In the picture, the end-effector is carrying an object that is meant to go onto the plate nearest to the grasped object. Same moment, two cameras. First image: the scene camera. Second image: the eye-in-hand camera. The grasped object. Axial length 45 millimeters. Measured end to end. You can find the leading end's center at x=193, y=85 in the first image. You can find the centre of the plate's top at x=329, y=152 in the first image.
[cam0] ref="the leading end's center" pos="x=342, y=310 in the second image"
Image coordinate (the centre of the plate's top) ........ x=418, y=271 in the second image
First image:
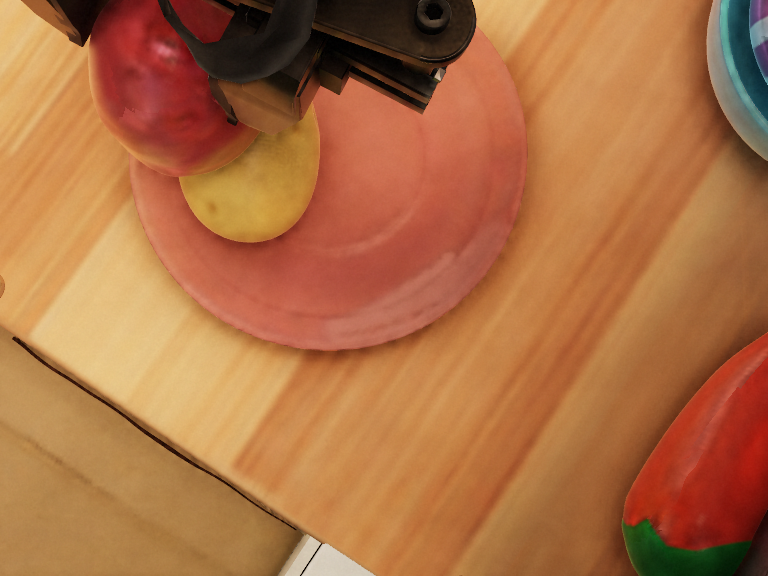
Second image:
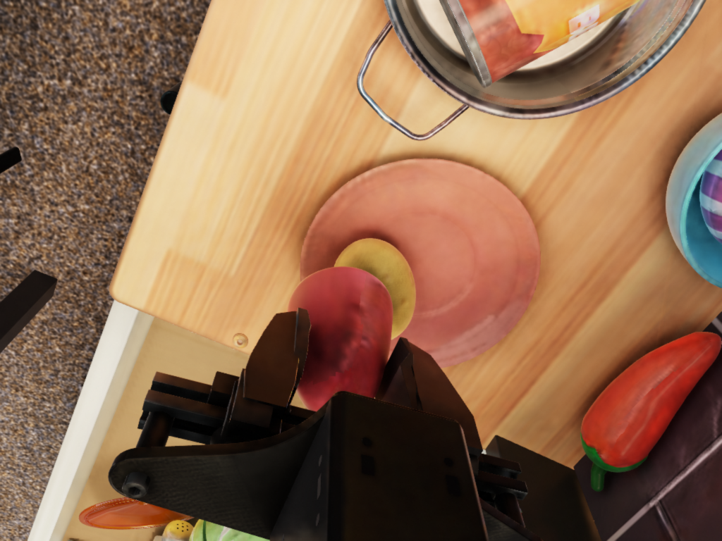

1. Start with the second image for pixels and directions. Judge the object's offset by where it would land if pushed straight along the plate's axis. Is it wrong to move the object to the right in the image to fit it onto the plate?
No
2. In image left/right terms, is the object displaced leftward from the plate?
Yes
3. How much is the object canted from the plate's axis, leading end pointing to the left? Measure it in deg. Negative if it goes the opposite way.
-0.2
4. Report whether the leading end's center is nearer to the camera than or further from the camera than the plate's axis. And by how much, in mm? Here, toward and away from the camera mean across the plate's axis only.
3 mm nearer
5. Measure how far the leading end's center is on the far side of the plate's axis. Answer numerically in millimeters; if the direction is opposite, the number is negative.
-3
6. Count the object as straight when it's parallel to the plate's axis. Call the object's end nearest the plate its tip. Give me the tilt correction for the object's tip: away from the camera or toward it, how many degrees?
Away from the camera, 9.0°
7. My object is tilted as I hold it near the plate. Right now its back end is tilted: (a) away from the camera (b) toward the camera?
a
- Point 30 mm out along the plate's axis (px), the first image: x=328, y=117
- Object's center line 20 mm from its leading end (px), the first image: x=178, y=68
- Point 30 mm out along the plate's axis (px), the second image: x=424, y=310
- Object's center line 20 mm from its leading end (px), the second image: x=339, y=349
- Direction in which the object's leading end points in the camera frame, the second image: [0.02, -0.61, 0.79]
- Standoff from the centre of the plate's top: 34 mm
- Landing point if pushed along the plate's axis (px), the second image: x=346, y=265
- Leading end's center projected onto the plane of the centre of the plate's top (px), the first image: x=210, y=129
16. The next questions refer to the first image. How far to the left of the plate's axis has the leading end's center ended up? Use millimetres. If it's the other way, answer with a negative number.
28
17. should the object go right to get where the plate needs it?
yes
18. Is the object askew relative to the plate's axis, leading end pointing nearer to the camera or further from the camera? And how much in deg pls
8.6° further
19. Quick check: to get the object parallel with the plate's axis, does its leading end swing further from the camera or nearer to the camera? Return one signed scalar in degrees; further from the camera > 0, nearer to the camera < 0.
-8.6
